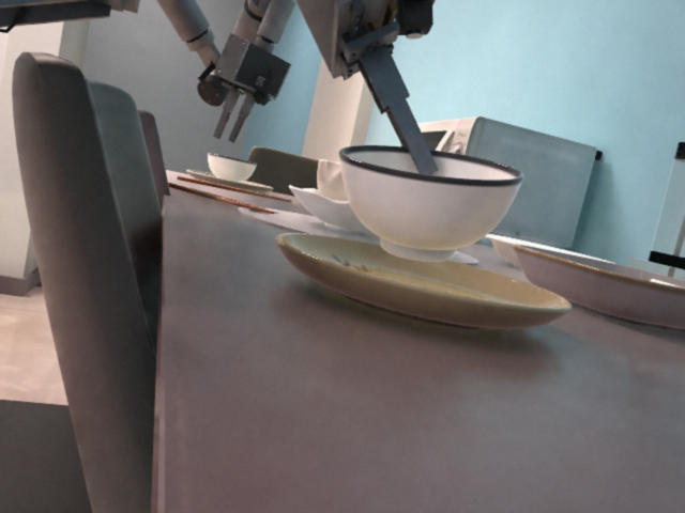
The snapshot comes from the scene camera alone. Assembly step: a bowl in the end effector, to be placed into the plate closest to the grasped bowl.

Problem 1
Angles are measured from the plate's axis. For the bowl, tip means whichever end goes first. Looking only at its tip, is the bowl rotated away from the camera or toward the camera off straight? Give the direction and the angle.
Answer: Away from the camera, 11°
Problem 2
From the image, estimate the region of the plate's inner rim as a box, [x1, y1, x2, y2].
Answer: [282, 233, 566, 307]
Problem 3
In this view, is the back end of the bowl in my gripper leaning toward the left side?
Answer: Yes
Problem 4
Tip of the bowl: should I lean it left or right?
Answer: Left.
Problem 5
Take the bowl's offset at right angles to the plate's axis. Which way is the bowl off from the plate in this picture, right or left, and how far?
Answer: Left, 5.0 mm
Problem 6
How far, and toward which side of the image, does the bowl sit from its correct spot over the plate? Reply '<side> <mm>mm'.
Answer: left 5.0mm
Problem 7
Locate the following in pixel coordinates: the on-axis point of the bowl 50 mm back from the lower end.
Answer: (428, 175)
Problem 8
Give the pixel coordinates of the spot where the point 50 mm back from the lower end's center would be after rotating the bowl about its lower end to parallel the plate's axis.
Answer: (434, 175)
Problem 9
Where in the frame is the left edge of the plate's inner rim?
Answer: (285, 234)
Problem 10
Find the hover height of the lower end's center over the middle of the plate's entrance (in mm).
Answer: 11.4 mm
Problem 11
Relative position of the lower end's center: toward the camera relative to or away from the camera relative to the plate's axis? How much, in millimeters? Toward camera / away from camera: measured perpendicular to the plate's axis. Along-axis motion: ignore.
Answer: Hard to tell from this view: somewhere between 38.0 mm toward and 9.0 mm toward. A closer look or another angle would help.
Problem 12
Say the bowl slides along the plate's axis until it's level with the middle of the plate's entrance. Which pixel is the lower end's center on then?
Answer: (412, 267)
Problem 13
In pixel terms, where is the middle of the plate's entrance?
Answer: (420, 266)
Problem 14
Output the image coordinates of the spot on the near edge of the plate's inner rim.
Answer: (417, 285)
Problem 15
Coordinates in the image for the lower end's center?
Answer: (416, 250)
